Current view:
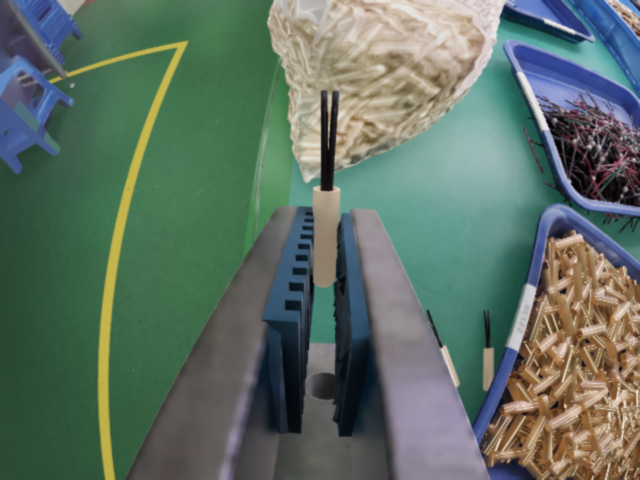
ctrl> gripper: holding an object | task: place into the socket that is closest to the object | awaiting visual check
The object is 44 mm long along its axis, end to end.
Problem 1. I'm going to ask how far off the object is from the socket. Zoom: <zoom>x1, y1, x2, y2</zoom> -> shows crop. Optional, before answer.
<zoom>160, 120, 490, 450</zoom>
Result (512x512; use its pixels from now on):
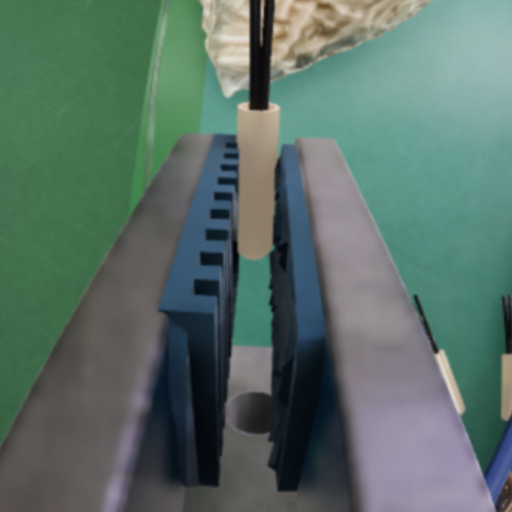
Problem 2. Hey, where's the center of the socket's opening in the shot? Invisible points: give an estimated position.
[256, 412]
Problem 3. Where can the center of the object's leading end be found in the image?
[253, 253]
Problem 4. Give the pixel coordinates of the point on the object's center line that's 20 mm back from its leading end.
[257, 128]
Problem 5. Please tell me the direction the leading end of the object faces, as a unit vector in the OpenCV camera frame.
[-0.03, 0.92, 0.39]
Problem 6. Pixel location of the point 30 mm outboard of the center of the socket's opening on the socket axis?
[267, 267]
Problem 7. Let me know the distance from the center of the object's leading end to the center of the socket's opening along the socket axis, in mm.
31.2 mm
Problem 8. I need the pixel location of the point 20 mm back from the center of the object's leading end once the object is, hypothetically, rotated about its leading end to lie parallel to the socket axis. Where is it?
[260, 124]
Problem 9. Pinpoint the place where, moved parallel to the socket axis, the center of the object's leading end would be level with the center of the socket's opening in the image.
[244, 403]
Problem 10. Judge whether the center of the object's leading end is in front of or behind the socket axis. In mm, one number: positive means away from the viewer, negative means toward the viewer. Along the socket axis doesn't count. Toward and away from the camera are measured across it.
2.2
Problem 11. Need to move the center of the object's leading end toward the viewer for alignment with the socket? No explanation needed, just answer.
yes
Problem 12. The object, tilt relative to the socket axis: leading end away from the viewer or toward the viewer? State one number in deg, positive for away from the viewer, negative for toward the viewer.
6.2
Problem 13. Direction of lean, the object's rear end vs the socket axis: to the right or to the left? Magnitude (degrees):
left, 0.7°
